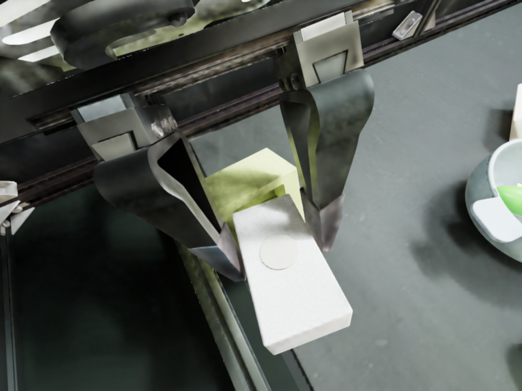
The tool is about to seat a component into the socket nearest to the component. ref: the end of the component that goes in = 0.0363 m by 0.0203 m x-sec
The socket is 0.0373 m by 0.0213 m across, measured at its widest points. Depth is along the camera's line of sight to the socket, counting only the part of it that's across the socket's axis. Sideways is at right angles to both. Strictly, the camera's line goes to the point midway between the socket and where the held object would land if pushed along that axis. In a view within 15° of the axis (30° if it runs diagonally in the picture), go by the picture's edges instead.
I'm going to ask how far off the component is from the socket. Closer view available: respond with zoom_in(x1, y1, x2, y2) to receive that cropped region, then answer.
zoom_in(160, 110, 430, 380)
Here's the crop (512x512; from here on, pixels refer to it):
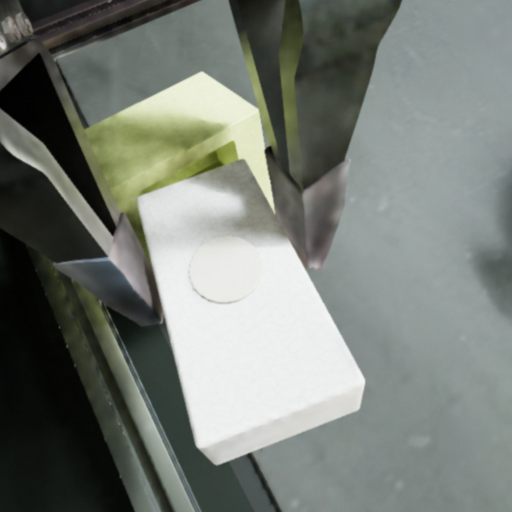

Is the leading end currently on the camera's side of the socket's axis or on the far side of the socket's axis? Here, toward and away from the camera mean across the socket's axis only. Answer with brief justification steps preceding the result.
Leading end at (196, 196), socket at (194, 188)
Gap along the axis ≈ 6.0 mm
Pushed straight in, it lands at (187, 186)
Its miss has a component of 5.5 px towards the camera
Scale that way ≈ 2.08 px/mm
Offset = 5.5 / 2.08 = 2.6 mm
=> camera's side

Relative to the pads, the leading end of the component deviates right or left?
left

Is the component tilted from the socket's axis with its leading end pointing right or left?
right

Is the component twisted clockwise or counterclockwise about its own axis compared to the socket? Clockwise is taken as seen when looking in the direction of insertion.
counterclockwise

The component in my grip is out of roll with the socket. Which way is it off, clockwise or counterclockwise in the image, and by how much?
Counterclockwise, by 2°.

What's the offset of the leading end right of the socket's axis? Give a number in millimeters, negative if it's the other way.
-1.2

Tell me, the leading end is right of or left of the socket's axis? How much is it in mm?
1.2 mm left

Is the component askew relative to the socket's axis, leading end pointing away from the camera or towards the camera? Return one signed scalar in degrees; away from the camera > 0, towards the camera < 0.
-1

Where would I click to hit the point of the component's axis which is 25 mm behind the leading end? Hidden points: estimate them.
(220, 258)

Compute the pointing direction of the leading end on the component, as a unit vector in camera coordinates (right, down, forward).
[-0.26, -0.65, 0.71]

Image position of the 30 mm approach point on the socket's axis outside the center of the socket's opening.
(243, 242)

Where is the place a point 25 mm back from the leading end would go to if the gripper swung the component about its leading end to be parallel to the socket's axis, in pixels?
(238, 244)
